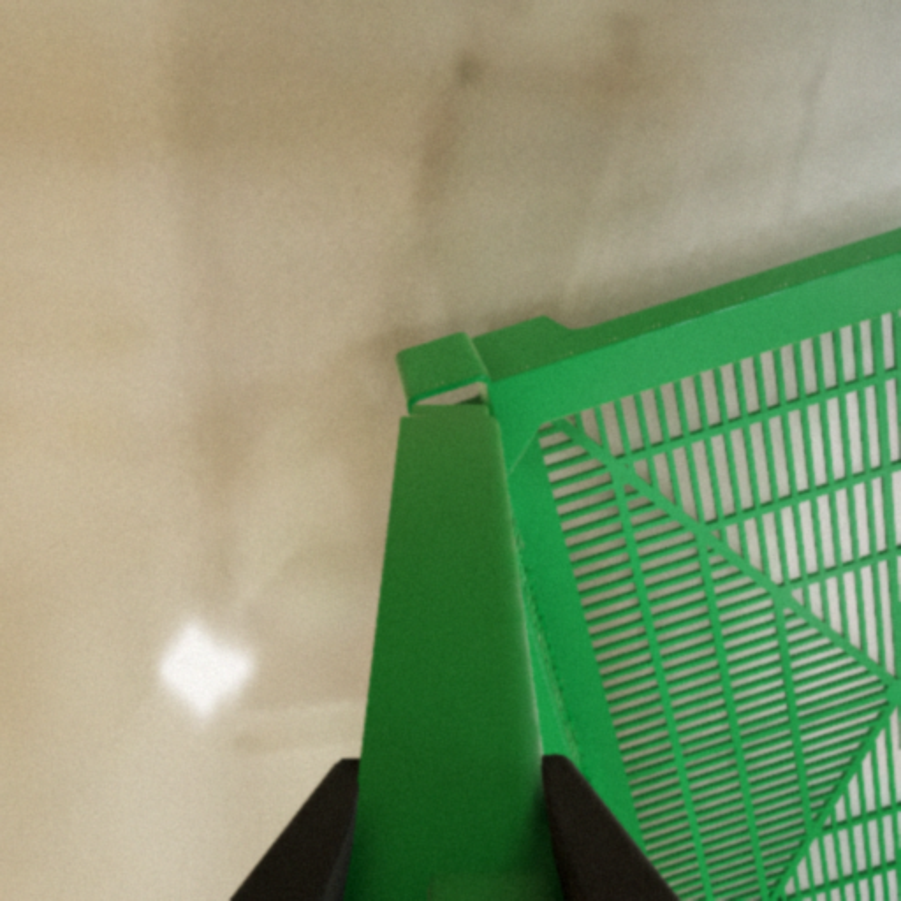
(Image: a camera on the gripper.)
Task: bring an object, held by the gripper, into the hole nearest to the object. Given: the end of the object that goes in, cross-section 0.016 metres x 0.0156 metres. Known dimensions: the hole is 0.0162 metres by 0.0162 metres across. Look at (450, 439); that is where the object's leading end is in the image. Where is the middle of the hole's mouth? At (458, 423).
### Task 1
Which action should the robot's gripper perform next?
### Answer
Swing the object's back end 7° right and 8° farther from the camera, pivoting on its leading end. Roll it 15° counterclockwise, as seen from its back end. Shift the object 2.7 mm right and 3.2 mm farther from the camera. Then guide it straight in.

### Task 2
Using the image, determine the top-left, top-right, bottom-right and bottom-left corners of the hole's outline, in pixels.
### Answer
(412, 403), (484, 379), (502, 443), (432, 466)

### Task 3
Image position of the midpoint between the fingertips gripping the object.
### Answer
(454, 800)

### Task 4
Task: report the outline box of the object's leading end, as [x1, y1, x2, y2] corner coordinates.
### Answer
[411, 403, 489, 475]

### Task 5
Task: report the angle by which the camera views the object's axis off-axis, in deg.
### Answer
22°

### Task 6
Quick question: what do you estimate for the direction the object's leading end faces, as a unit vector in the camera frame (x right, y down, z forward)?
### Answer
[0.00, -0.38, 0.92]

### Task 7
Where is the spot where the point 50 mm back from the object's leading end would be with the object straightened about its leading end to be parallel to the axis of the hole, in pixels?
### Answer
(499, 578)

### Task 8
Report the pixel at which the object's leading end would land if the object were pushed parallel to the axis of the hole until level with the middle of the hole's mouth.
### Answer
(442, 415)
